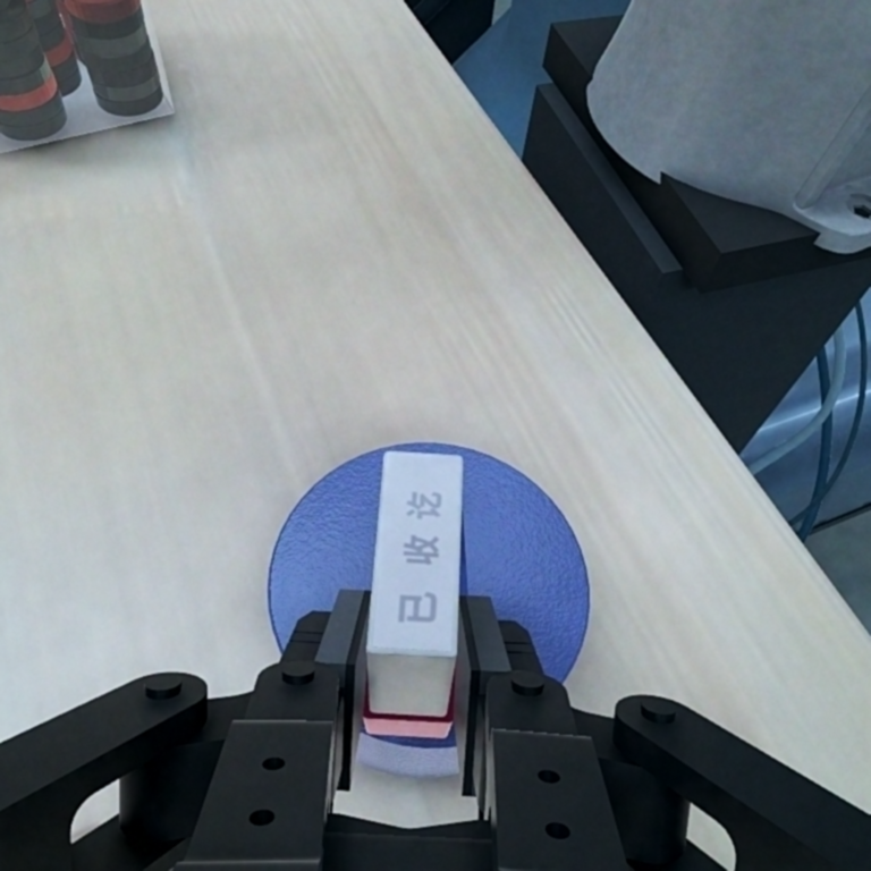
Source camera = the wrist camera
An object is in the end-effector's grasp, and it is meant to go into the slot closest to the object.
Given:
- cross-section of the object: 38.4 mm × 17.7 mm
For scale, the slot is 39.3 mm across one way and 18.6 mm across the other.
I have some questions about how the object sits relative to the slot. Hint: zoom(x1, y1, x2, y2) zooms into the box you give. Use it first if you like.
zoom(150, 361, 660, 871)
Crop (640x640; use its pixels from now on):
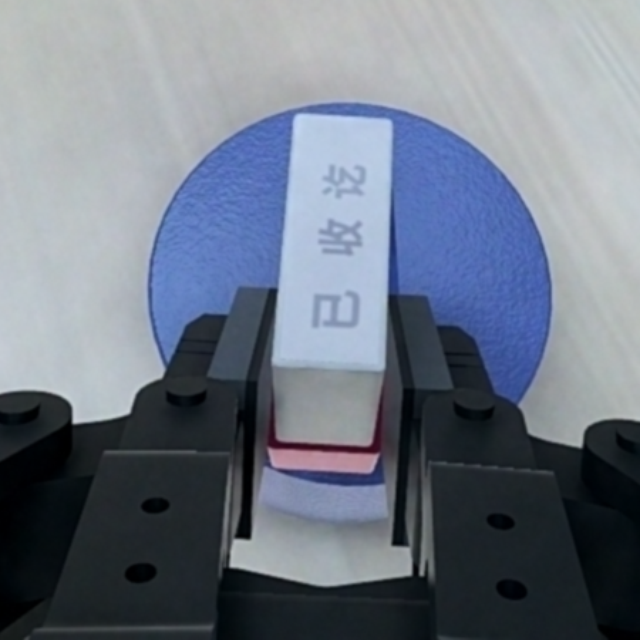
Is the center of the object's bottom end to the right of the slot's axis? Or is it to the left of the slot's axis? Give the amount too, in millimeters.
left, 1.6 mm
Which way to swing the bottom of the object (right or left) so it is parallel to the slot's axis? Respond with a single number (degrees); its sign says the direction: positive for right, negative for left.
-1
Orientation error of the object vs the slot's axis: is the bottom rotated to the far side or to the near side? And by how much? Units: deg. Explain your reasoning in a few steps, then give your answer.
Bottom at (329, 359)
50 mm back along its center line: (334, 272)
If it were straight, that would be at (346, 247)
The difference has a component of 26.4 px to the near side
At about 6.72 px/mm, that's 26.4 / 6.72 = 3.9 mm
Its back end leans asin(3.9 / 50) = 4° that way, so its bottom points to the far side
Final answer: far side, 4°
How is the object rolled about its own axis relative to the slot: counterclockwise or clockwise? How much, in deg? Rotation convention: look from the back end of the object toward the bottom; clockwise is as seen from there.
clockwise, 5°
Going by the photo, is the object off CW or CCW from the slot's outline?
It's off 5° CW.
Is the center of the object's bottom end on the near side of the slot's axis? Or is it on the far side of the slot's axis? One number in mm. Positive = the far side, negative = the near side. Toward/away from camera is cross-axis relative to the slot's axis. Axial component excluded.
-22.2
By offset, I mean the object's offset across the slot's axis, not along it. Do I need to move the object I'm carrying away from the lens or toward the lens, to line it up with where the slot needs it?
I need to move it away from the lens.
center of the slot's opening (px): (352, 271)
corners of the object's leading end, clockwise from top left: (289, 256), (381, 261), (373, 473), (271, 468)
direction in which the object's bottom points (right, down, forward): [-0.04, 0.48, 0.87]
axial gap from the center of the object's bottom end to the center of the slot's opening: 10.4 mm
